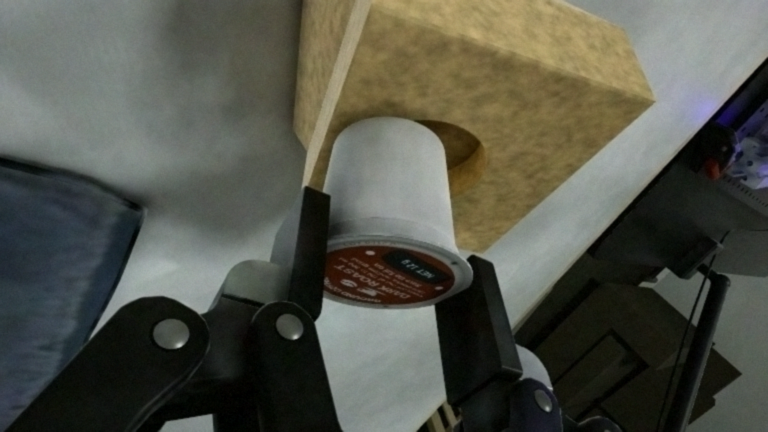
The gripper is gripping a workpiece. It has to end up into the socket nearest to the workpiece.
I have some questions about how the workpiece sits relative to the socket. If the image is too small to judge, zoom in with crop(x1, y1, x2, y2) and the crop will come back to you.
crop(220, 0, 580, 360)
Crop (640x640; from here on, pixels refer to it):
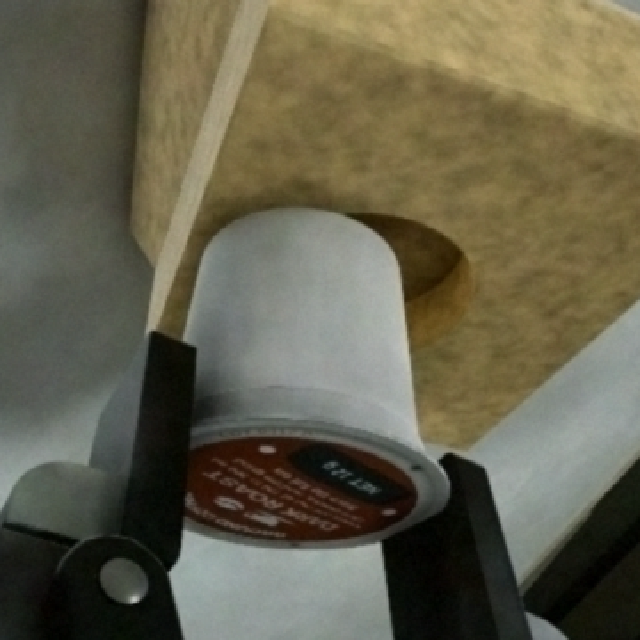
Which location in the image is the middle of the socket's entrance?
(358, 296)
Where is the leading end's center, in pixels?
(300, 274)
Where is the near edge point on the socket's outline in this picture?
(362, 213)
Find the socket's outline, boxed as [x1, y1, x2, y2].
[245, 213, 474, 361]
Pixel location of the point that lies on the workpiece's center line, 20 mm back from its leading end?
(294, 364)
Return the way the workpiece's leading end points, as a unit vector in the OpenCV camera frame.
[0.05, -0.85, 0.52]
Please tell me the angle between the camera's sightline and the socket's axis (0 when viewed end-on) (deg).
50°
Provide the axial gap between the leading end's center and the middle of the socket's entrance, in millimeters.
1.6 mm
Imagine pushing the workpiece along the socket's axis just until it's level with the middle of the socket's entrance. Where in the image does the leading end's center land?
(300, 267)
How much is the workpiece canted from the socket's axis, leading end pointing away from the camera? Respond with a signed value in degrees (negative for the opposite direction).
-2
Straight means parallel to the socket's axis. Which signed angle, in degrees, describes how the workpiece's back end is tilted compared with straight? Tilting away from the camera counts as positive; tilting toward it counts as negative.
+2°
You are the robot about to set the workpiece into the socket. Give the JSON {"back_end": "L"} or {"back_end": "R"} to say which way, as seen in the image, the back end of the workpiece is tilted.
{"back_end": "L"}
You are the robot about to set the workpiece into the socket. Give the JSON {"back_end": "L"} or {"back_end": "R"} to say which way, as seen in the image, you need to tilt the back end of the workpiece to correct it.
{"back_end": "R"}
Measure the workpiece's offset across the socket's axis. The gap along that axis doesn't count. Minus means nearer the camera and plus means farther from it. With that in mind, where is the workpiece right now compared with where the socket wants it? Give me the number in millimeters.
-8.5 mm
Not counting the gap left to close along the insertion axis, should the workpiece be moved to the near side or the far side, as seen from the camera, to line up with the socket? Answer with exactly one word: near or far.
far
